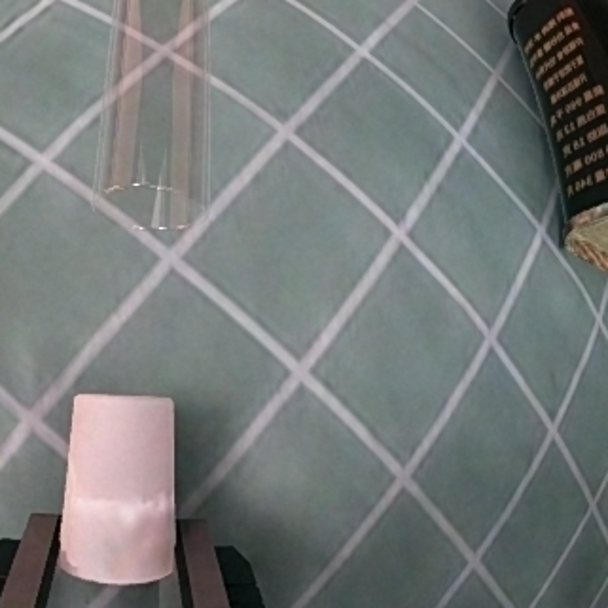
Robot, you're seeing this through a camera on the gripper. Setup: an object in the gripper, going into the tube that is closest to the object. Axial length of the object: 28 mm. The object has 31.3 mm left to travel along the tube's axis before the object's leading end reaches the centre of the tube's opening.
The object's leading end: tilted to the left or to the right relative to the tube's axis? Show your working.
Leading end at [124, 396]
20 mm back along its center line: [118, 518]
If it were straight, that would be at [112, 517]
The difference has a component of 6.4 px to the right
At about 6.08 px/mm, that's 6.4 / 6.08 = 1.1 mm
Its back end leans asin(1.1 / 20) = 3° that way, so its leading end points to the left
=> left
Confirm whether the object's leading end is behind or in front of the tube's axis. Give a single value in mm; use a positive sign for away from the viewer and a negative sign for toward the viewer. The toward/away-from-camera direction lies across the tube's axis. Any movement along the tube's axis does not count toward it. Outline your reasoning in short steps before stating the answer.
Leading end at [124, 396], tube at [150, 212]
Gap along the axis ≈ 31.3 mm
Pushed straight in, it lands at [139, 211]
Its miss has a component of 0.7 px away from the viewer
Scale that way ≈ 2.21 px/mm
Offset = 0.7 / 2.21 = 0.3 mm
=> +0.3
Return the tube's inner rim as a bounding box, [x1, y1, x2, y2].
[96, 189, 203, 230]
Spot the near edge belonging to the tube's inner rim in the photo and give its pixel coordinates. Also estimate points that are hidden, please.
[152, 189]
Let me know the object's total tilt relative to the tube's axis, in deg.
3°
